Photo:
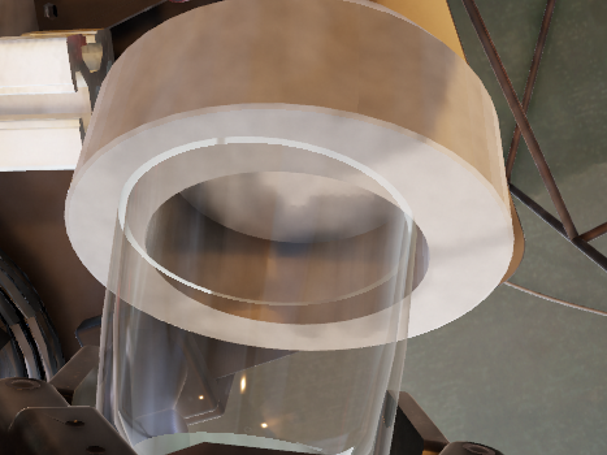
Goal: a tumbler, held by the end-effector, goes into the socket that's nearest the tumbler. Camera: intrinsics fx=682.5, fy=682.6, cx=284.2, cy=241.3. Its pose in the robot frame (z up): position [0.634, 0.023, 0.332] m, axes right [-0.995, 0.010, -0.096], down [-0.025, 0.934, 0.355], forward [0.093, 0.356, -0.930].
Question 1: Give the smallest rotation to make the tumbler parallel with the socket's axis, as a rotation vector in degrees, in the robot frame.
[0, 0, 0]
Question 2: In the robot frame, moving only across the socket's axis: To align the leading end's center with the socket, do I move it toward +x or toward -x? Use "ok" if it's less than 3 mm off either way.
-x
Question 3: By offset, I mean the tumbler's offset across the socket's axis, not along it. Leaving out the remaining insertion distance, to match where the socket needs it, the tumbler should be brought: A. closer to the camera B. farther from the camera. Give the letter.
B
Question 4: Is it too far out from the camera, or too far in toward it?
Too far in toward the camera, 17.5 mm.
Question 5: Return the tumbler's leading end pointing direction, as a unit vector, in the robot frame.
[-0.01, -0.59, -0.81]
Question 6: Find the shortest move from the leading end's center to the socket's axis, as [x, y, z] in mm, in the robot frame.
[-3.7, 14.7, -10.6]
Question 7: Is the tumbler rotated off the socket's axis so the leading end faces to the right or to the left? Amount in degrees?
right, 1°
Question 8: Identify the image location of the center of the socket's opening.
(286, 261)
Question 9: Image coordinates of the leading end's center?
(266, 236)
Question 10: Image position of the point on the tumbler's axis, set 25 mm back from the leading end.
(256, 322)
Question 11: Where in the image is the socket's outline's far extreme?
(278, 323)
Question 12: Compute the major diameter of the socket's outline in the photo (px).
285 px
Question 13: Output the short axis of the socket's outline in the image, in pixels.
151 px
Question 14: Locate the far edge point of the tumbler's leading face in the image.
(261, 304)
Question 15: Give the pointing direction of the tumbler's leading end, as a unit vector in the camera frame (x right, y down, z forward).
[0.08, -0.84, 0.54]
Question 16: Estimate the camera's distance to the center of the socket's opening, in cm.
19.5 cm
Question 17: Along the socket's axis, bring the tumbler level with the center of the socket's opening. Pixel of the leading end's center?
(267, 224)
